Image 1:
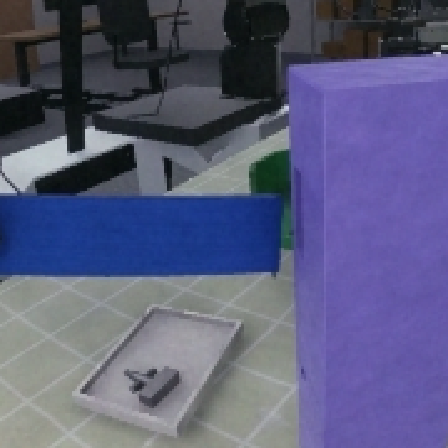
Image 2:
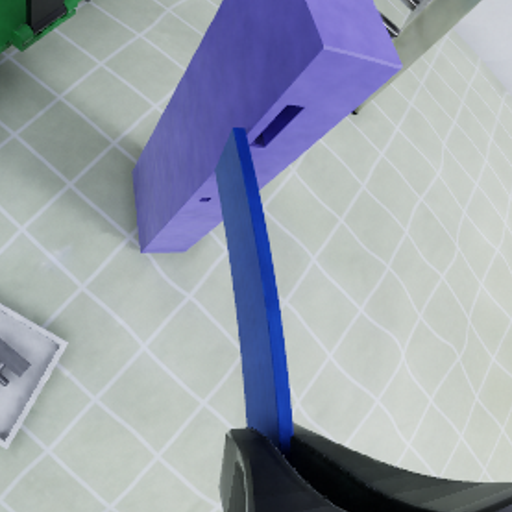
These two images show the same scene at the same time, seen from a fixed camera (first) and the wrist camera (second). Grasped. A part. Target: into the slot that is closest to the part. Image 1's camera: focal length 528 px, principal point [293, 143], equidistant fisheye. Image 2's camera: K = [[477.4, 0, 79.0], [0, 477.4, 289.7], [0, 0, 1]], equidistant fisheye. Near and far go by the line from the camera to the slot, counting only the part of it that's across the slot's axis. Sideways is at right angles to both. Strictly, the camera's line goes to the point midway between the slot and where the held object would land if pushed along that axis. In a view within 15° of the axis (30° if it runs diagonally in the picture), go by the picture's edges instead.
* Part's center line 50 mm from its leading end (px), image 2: [255, 305]
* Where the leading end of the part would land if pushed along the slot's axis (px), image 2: [227, 142]
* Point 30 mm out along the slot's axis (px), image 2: [295, 221]
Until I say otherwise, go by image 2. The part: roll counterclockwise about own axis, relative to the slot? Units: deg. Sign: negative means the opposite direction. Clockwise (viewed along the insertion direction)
8
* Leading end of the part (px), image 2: [228, 149]
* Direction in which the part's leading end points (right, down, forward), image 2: [-0.03, -0.95, 0.31]
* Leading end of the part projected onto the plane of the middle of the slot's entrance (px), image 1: [288, 232]
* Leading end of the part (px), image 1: [280, 233]
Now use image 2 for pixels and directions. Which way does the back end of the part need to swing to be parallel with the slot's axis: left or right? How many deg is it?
Left, 1°
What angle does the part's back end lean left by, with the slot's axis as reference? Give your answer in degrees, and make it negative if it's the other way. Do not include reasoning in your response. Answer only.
-1
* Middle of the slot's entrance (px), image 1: [299, 214]
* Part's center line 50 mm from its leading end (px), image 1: [109, 236]
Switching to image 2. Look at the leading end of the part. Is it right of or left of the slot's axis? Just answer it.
Left
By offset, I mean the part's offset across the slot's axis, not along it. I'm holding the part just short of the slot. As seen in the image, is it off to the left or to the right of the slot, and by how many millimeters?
To the left, 15.7 mm
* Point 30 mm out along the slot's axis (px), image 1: [188, 231]
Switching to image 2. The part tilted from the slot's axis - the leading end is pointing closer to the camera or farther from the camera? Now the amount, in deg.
Farther, 7°
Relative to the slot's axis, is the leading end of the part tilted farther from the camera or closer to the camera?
Farther
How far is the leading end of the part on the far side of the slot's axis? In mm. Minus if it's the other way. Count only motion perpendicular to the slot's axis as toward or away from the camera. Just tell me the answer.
4.0
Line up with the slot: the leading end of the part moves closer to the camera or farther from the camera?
Closer
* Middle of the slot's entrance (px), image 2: [275, 127]
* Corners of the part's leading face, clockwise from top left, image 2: [232, 126], [245, 127], [225, 170], [214, 170]
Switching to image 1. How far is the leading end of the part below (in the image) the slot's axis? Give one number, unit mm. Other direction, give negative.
4.5
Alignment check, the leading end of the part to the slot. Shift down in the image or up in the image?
Up
